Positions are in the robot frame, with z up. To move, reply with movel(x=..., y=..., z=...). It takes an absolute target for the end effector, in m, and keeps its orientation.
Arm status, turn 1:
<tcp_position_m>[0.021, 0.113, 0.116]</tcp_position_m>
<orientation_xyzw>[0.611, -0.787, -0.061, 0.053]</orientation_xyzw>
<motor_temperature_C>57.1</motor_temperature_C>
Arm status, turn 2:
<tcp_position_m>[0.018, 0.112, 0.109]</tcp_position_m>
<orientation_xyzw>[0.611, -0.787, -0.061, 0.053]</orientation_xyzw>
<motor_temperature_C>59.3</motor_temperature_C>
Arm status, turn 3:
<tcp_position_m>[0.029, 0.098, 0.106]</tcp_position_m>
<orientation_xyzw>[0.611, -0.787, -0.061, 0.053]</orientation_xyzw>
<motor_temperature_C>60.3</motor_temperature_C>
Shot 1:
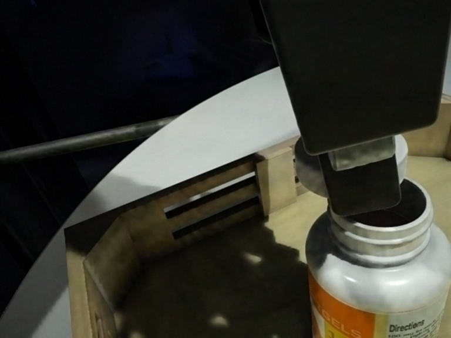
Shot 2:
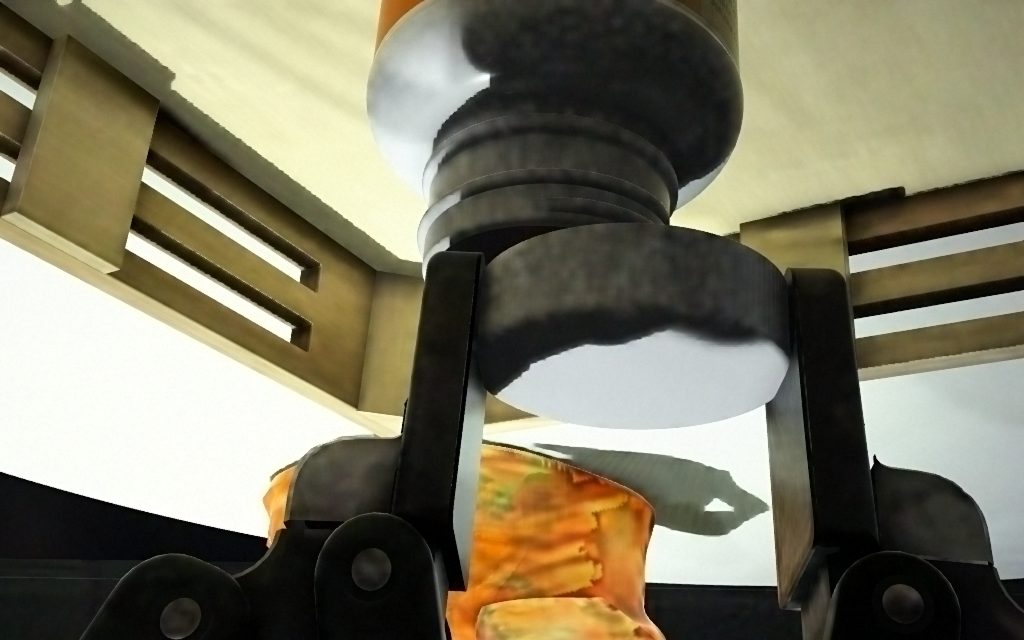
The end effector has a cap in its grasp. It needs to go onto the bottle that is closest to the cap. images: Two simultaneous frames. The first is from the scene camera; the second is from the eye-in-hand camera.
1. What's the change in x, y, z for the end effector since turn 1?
[0.008, -0.015, -0.010]
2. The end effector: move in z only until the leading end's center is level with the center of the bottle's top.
movel(x=0.029, y=0.098, z=0.099)
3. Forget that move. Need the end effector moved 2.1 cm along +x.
movel(x=0.050, y=0.098, z=0.106)
